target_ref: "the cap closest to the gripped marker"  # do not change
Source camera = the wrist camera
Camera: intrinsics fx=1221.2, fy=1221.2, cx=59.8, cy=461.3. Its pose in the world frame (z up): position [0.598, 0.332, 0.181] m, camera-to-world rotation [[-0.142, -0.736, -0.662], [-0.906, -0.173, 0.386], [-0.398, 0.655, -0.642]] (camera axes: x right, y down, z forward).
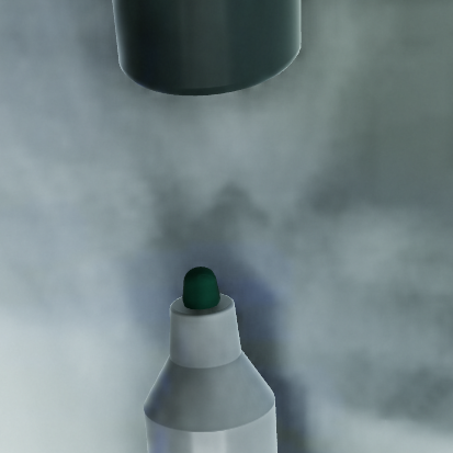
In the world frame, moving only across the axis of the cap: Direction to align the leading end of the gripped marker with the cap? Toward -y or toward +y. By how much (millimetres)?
2.3 mm -y
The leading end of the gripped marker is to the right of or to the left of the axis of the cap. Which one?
Left
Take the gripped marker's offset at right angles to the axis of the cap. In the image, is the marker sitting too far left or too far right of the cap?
Left
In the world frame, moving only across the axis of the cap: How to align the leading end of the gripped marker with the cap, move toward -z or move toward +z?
-z
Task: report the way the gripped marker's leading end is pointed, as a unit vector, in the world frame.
[0.97, 0.08, -0.23]
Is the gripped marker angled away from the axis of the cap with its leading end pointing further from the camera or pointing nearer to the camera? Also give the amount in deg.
14 degrees further
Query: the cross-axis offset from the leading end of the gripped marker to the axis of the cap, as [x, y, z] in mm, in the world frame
[0.0, -2.3, -0.7]
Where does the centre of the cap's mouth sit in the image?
(209, 55)
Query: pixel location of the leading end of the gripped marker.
(199, 268)
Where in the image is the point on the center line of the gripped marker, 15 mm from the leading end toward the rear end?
(207, 393)
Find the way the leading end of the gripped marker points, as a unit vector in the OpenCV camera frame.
[-0.12, -0.88, -0.47]
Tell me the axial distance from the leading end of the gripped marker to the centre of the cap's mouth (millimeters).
24.0
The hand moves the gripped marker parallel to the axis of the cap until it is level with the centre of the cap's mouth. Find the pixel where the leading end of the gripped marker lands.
(184, 57)
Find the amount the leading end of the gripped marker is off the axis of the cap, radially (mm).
2.4
